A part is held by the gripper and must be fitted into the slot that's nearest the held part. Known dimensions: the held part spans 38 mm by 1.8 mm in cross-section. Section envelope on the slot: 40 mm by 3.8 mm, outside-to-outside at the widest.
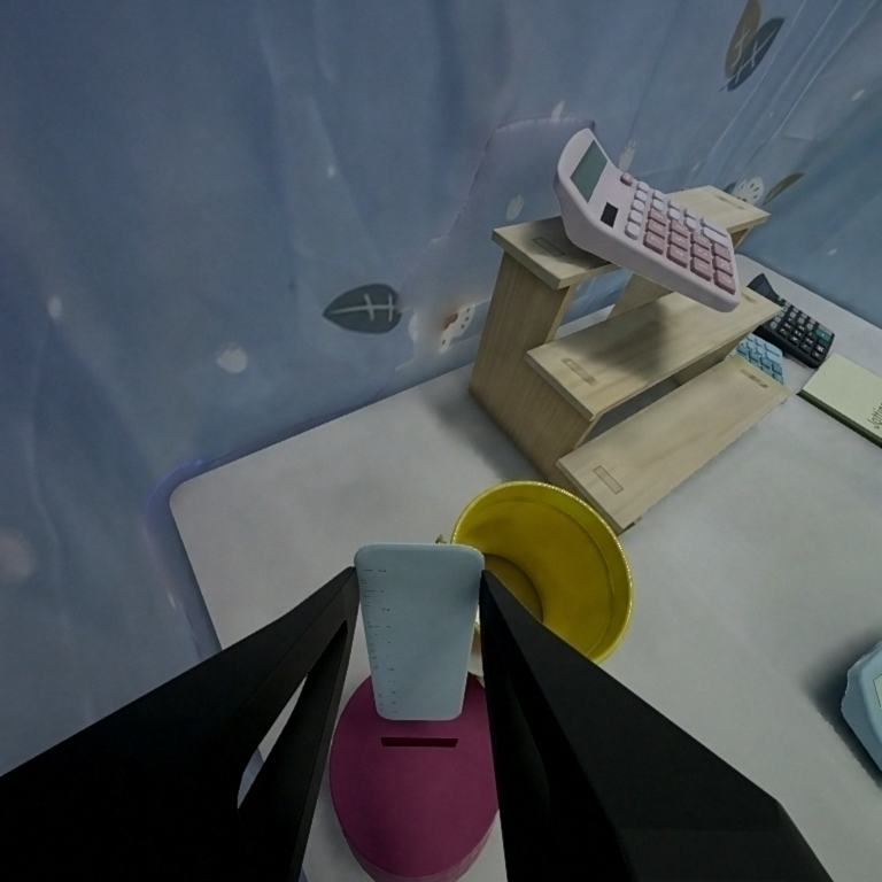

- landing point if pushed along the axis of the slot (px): (420, 749)
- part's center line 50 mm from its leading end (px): (419, 667)
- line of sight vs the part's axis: 18°
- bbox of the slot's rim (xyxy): [379, 737, 457, 747]
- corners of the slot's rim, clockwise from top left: (380, 737), (457, 738), (457, 747), (379, 746)
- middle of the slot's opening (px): (419, 742)
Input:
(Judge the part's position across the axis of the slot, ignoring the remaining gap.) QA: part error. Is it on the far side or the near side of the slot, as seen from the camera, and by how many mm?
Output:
Near side, 3.0 mm
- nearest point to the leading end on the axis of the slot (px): (418, 711)
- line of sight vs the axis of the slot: 20°
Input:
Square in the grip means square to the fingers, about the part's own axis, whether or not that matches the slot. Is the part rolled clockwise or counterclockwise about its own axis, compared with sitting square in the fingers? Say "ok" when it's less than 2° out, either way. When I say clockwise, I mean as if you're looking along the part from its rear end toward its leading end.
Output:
ok
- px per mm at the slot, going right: 2.0
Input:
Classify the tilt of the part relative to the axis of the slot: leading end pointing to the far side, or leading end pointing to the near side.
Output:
far side
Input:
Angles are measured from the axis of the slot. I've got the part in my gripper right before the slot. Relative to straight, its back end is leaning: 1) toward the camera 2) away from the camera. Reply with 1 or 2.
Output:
1
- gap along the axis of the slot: 3.31 cm
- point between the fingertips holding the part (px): (419, 584)
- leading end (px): (419, 719)
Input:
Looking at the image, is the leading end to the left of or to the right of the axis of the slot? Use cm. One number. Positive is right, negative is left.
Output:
0.03
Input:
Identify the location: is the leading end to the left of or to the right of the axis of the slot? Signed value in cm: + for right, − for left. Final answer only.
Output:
0.03
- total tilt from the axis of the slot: 3°
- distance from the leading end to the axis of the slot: 0.30 cm
